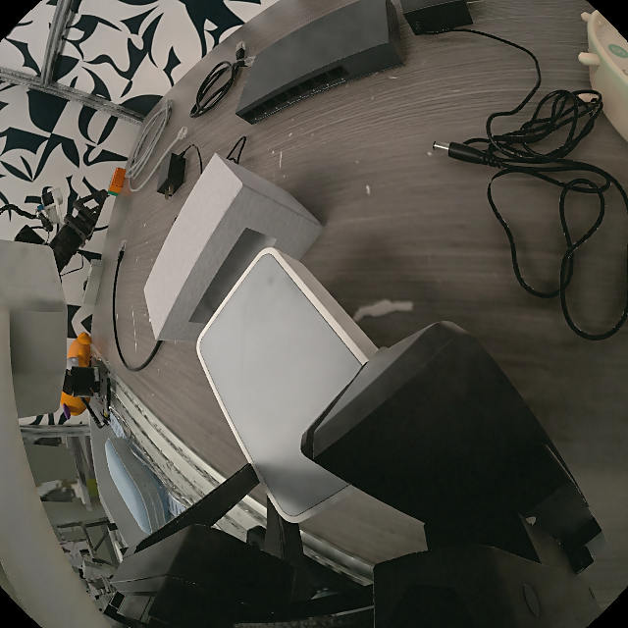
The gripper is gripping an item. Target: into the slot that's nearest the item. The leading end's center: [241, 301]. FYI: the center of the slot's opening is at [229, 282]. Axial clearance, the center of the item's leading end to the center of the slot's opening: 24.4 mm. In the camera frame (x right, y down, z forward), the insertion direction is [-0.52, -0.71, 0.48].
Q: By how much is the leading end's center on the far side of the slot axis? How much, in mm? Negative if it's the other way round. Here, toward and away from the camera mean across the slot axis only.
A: -9
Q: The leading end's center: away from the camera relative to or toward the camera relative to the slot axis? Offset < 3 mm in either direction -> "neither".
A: Toward
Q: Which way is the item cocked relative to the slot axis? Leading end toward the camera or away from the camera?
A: Away
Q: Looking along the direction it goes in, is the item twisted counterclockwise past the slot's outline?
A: No.
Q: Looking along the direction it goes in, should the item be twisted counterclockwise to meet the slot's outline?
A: Yes.
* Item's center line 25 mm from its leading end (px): [262, 335]
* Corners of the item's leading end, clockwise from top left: [263, 246], [291, 261], [226, 344], [196, 339]
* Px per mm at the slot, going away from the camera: 1.1
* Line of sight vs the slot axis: 47°
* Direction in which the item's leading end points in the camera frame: [-0.53, -0.67, 0.52]
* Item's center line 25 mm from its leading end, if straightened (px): [262, 338]
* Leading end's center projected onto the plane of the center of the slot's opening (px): [225, 271]
